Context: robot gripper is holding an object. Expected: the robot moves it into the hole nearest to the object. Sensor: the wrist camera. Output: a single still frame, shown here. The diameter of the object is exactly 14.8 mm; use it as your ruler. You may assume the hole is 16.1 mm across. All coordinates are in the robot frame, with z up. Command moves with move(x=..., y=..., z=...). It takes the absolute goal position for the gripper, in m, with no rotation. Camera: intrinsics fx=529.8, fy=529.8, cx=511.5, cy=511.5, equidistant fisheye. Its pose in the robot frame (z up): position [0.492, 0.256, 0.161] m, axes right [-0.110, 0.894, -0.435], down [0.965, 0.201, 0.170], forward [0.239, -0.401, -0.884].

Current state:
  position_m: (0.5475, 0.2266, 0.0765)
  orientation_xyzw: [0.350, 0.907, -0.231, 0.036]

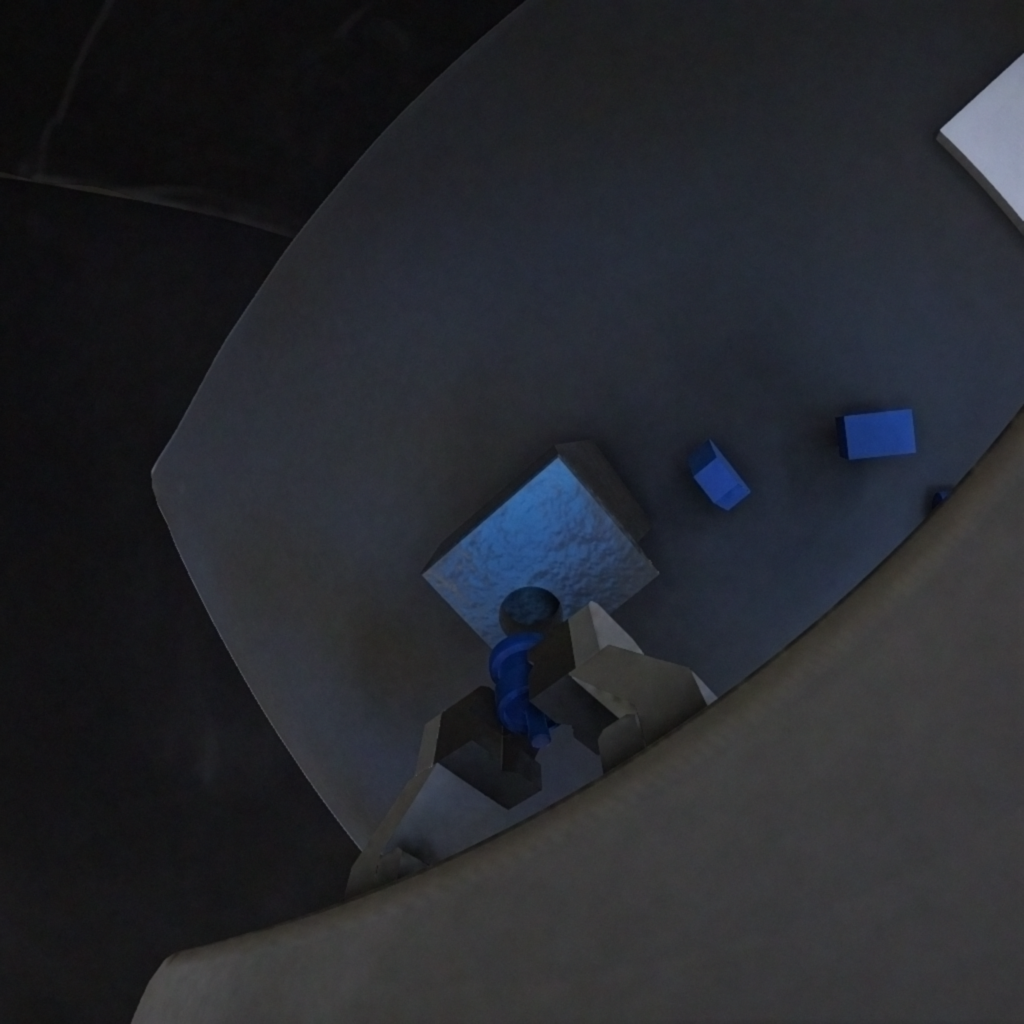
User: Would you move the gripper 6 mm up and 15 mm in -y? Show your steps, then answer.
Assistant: Now at (0.5475, 0.2266, 0.0765)
Move by (0.0000, -0.0150, 0.0060)
x: 0.5475 + 0.0000 = 0.5475
y: 0.2266 - 0.0150 = 0.2116
z: 0.0765 + 0.0060 = 0.0825
Answer: move(x=0.5475, y=0.2116, z=0.0825)
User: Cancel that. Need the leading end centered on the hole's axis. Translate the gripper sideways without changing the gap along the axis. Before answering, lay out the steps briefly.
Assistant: Now at (0.5475, 0.2266, 0.0765)
Move by (0.0011, 0.0011, -0.0004)
x: 0.5475 + 0.0011 = 0.5486
y: 0.2266 + 0.0011 = 0.2277
z: 0.0765 - 0.0004 = 0.0761
Answer: move(x=0.5486, y=0.2277, z=0.0761)
